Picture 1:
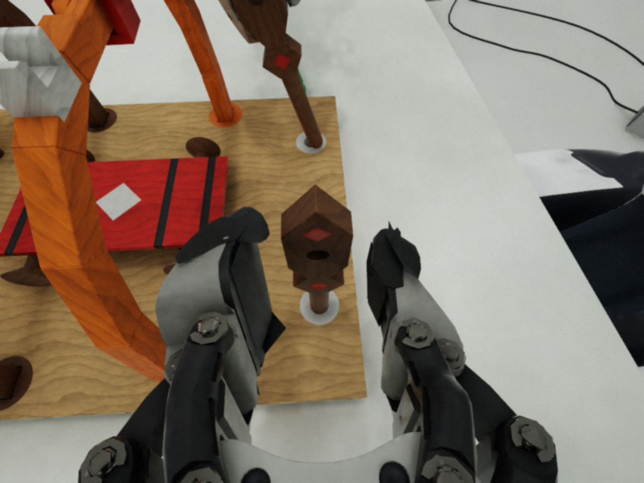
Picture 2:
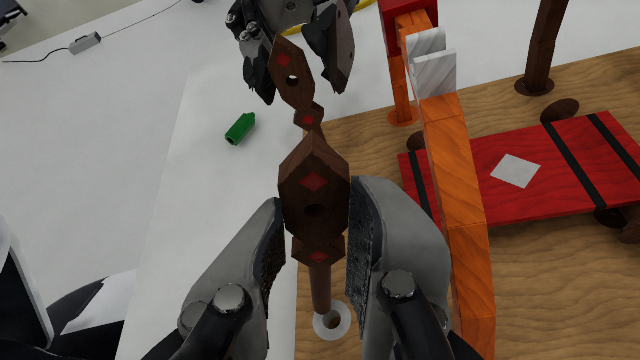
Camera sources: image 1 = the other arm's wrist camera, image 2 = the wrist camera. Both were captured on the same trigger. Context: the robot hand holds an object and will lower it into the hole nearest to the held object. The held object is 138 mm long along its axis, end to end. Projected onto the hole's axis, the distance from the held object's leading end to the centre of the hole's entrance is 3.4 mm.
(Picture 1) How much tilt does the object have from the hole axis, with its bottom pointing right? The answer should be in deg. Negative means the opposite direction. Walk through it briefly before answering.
Bottom at (317, 144)
50 mm back along its center line: (295, 90)
If it were straight, that would be at (316, 87)
The difference has a component of 20.5 px left
At about 1.57 px/mm, that's 20.5 / 1.57 = 13.1 mm
Its top leans asin(13.1 / 50) = 15° that way, so its bottom points right
So: +15
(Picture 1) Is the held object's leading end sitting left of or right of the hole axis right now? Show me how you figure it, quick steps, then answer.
Bottom at (317, 144), hole at (311, 141)
Gap along the axis ≈ 3.4 mm
Pushed straight in, it lands at (317, 147)
Its miss has a component of 6.1 px right
Scale that way ≈ 1.27 px/mm
Offset = 6.1 / 1.27 = 4.8 mm
So: Right
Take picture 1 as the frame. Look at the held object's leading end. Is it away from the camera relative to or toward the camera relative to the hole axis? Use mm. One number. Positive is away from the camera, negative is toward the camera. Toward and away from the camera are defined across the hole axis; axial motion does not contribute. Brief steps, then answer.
Picture 1: bottom at (317, 144), hole at (311, 141)
Picture 2: bottom at (322, 307), hole at (331, 319)
Let g be the gap along the axis, d the offset away from picture 1's camera, and s the offset to the right in picture 1
s ≈ 4.8 mm
In picture 1 it looks -2.1 mm out along the axis: 0.7 g + 0.72 d - 0.01 s = -2.1
In picture 2 it looks 8.5 mm out along the axis: 0.4 g - 0.72 d + 0.56 s = 8.5
Solving: g = 3.4 mm, d = -6.2 mm
So: -6.2
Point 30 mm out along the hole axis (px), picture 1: (309, 111)
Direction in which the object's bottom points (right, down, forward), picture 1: [0.26, 0.43, 0.86]
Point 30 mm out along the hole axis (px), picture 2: (316, 300)
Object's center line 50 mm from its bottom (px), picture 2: (319, 270)
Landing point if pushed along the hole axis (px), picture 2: (323, 309)
